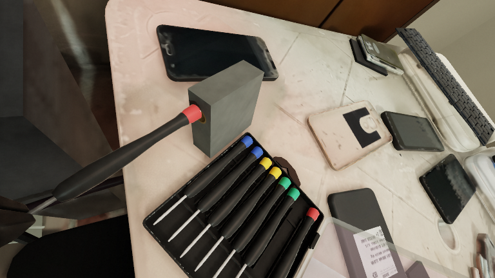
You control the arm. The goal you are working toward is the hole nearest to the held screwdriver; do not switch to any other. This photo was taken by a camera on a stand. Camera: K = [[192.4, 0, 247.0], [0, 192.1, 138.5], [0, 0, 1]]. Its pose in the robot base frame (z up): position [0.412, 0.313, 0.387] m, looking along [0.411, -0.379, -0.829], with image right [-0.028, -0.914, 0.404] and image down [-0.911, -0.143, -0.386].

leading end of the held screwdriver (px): (197, 110)
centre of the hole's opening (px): (199, 115)
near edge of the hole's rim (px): (202, 113)
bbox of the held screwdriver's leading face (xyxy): [192, 103, 202, 117]
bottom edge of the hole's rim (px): (204, 122)
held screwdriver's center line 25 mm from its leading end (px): (166, 129)
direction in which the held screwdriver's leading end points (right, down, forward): [0.62, -0.55, 0.56]
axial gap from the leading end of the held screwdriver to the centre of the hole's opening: 3 mm
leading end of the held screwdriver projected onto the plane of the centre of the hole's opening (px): (201, 108)

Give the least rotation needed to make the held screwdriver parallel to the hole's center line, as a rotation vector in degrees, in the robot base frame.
[0, 0, 0]

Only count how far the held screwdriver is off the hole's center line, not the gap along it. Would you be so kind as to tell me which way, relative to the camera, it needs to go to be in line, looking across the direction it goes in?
Away from the camera

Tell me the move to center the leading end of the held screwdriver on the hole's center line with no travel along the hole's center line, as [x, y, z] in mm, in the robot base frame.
[-0.7, -0.7, -9.2]
